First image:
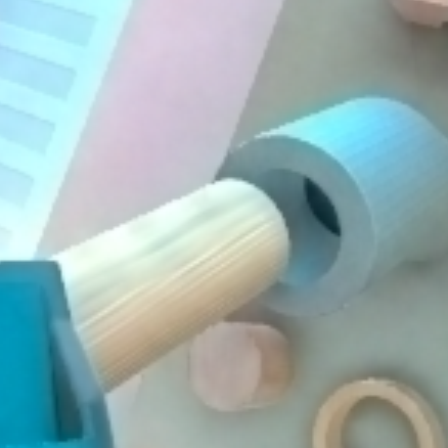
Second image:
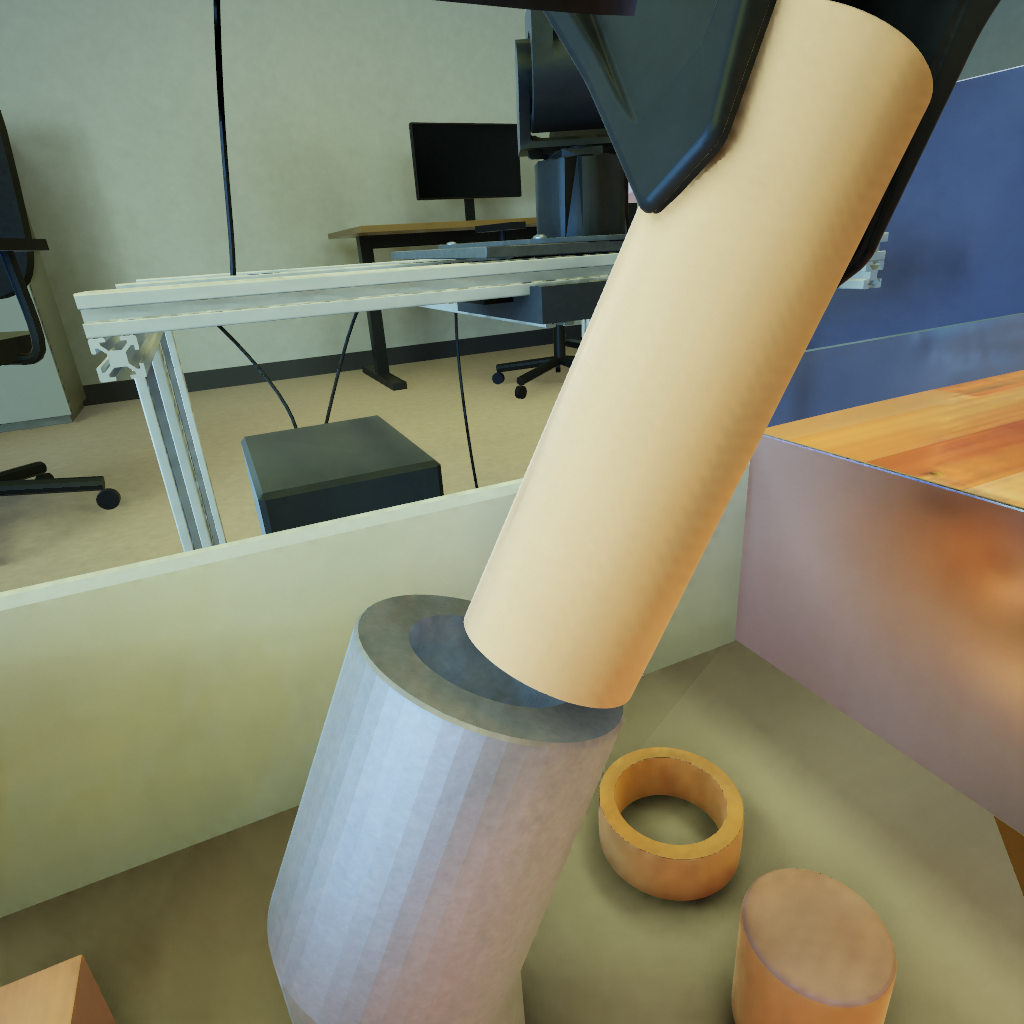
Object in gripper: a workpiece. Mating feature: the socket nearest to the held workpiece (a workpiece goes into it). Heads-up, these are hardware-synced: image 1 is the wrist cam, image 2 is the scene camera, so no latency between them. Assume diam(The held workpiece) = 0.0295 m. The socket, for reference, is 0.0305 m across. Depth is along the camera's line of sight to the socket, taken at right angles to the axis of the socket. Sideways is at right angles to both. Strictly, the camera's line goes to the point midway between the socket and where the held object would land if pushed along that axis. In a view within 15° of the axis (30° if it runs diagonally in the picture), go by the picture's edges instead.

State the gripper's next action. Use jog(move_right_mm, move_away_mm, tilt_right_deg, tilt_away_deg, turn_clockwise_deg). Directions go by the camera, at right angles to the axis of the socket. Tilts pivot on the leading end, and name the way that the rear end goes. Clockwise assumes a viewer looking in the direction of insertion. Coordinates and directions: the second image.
jog(-8.3, 5.3, -4, 0, 0)
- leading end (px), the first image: [240, 235]
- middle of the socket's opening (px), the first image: [286, 227]
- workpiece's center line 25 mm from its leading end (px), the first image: [179, 268]
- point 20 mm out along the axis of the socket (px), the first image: [245, 250]
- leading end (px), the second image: [548, 651]
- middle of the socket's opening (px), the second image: [493, 656]
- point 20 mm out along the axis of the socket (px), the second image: [530, 551]
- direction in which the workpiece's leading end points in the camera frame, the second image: [-0.38, 0.90, 0.21]
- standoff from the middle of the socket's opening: 7 mm
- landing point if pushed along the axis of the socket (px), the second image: [534, 686]
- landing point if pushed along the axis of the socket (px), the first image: [253, 227]
